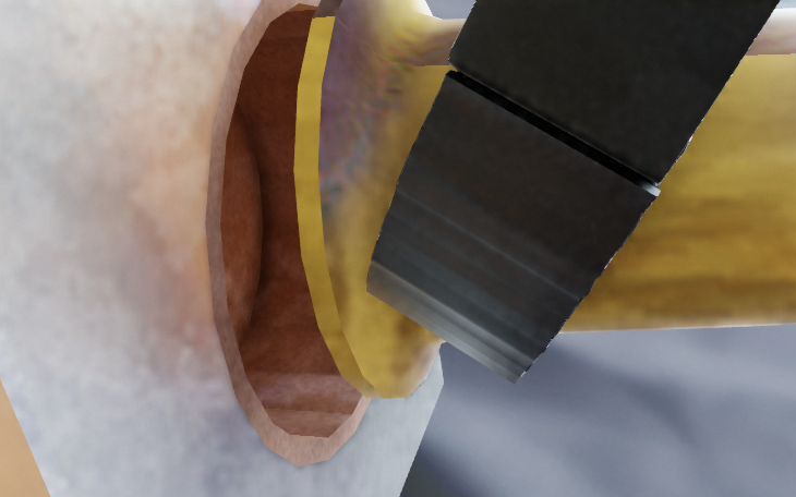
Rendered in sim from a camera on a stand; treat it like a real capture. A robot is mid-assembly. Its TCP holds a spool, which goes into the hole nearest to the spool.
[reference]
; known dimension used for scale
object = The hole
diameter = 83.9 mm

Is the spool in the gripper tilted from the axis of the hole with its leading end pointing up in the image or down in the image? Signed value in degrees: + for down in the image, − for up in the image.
1
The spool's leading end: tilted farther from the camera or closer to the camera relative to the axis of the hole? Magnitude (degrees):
0°
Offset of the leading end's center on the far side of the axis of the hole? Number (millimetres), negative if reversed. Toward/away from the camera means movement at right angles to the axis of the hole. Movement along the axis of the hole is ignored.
3
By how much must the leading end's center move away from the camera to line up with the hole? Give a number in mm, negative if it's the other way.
-3
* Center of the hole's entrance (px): (327,224)
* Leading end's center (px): (385,183)
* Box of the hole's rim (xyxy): [222, 6, 394, 439]
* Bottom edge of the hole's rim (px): (330,436)
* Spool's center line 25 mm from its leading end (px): (511,178)
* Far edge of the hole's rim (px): (395,220)
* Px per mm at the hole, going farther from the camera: 2.0
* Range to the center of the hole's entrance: 17.8 cm
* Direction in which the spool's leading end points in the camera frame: [-0.94, 0.01, 0.34]
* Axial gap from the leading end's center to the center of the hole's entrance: 11 mm
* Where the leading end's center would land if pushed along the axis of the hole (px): (332,184)
